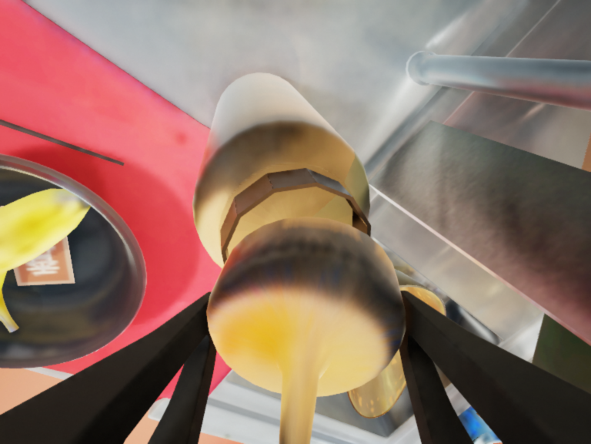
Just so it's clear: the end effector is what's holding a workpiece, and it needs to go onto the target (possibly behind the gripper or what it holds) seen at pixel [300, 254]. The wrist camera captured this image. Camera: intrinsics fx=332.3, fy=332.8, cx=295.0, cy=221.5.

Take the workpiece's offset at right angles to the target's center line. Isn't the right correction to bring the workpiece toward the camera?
Yes
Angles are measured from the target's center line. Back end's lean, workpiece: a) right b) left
b
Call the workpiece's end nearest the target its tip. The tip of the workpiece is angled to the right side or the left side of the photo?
It is angled to the right side.
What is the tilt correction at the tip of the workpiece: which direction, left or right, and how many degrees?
Left, 14°
